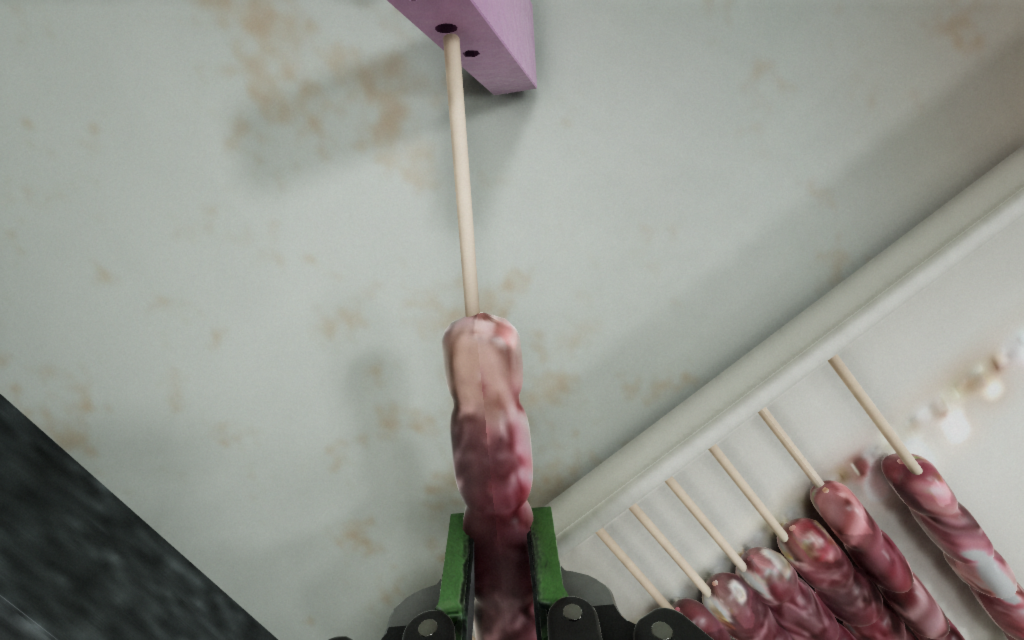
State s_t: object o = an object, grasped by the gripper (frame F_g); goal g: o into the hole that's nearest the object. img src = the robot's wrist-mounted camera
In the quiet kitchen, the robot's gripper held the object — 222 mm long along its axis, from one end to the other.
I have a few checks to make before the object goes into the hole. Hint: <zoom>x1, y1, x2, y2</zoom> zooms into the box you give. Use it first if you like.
<zoom>390, 20, 530, 160</zoom>
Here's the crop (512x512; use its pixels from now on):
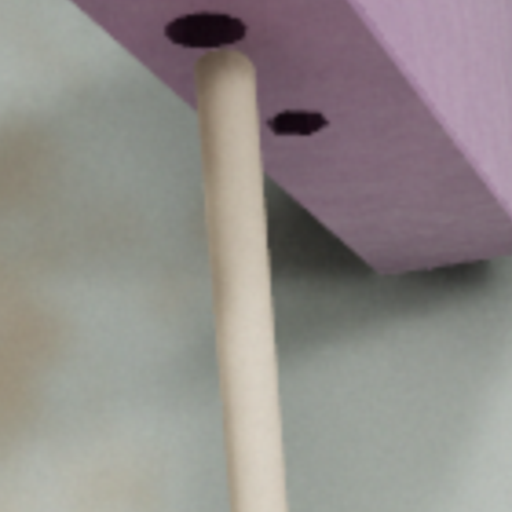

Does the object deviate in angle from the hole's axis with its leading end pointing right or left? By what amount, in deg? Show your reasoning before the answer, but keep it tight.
Leading end at x=223, y=59
20 mm back along its center line: x=252, y=363
If it were straight, that would be at x=251, y=364
The difference has a component of 1.5 px right
At about 13.87 px/mm, that's 1.5 / 13.87 = 0.1 mm
Its tail end leans asin(0.1 / 20) = 0° that way
Answer: 0°

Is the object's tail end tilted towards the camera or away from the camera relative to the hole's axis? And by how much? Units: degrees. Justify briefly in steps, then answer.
Leading end at x=223, y=59
20 mm back along its center line: x=252, y=363
If it were straight, that would be at x=251, y=364
The difference has a component of 0.9 px towards the camera
At about 3.47 px/mm, that's 0.9 / 3.47 = 0.3 mm
Its tail end leans asin(0.3 / 20) = 1° that way, so its leading end points away from the camera
Answer: 1° towards

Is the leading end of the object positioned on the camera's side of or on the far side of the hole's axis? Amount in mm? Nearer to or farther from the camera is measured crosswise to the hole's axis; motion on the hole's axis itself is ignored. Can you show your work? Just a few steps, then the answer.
Leading end at x=223, y=59, hole at x=205, y=30
Gap along the axis ≈ 1.2 mm
Pushed straight in, it lands at x=221, y=40
Its miss has a component of 10.0 px away from the camera
Scale that way ≈ 6.52 px/mm
Offset = 10.0 / 6.52 = 1.5 mm
Answer: 1.5 mm to the far side

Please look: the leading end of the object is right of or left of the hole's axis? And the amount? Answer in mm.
1.0 mm right

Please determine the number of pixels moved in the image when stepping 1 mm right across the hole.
14.6

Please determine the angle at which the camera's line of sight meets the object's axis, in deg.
68

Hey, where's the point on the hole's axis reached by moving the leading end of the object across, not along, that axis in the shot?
x=207, y=50

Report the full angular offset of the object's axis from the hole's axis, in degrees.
1
